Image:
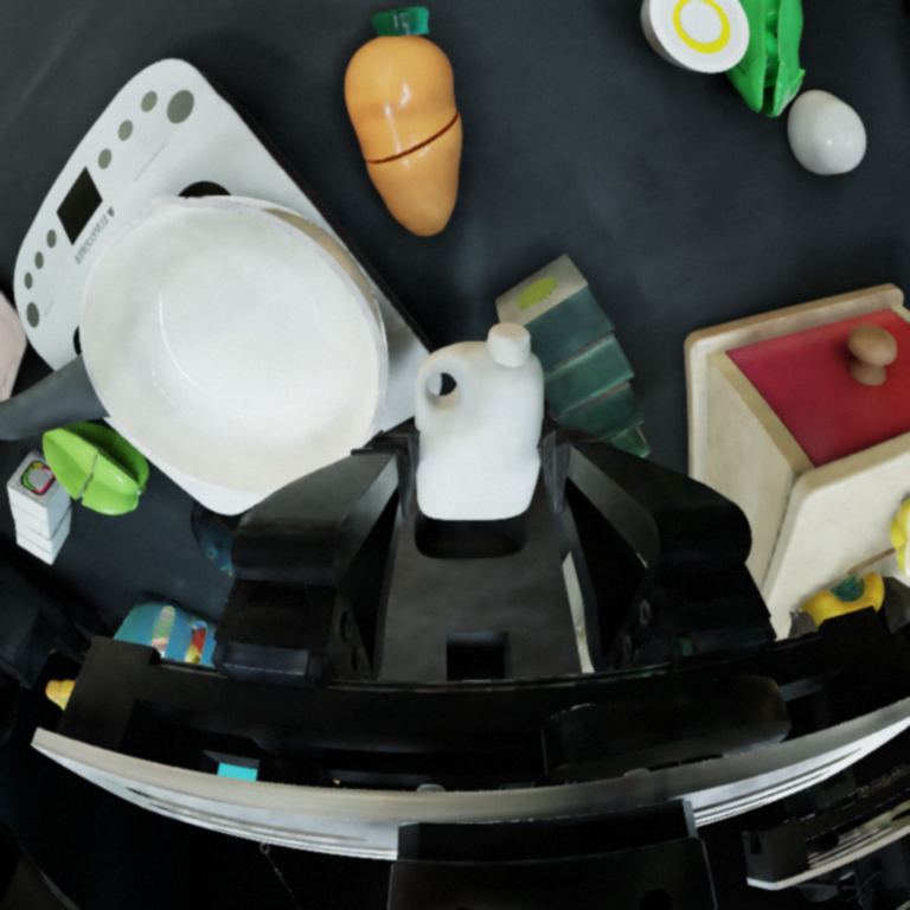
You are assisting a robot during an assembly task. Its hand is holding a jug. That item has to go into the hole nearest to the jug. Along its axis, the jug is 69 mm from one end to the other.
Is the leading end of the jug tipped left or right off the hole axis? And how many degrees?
1 degree left
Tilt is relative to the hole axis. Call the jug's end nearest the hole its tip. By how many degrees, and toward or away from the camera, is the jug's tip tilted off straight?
2 degrees, away from the camera.
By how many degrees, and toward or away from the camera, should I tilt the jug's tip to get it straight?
2 degrees, toward the camera.
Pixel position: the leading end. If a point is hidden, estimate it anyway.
[473, 492]
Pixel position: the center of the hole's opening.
[471, 528]
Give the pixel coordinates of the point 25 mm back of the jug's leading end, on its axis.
[478, 443]
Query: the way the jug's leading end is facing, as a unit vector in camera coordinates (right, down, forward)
[-0.03, 0.72, 0.69]
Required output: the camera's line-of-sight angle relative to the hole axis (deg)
40
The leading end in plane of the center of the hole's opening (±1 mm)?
no
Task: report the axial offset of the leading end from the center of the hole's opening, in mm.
19
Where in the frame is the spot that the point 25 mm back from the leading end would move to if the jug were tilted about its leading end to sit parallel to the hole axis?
[476, 441]
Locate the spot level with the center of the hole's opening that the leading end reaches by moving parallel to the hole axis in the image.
[471, 524]
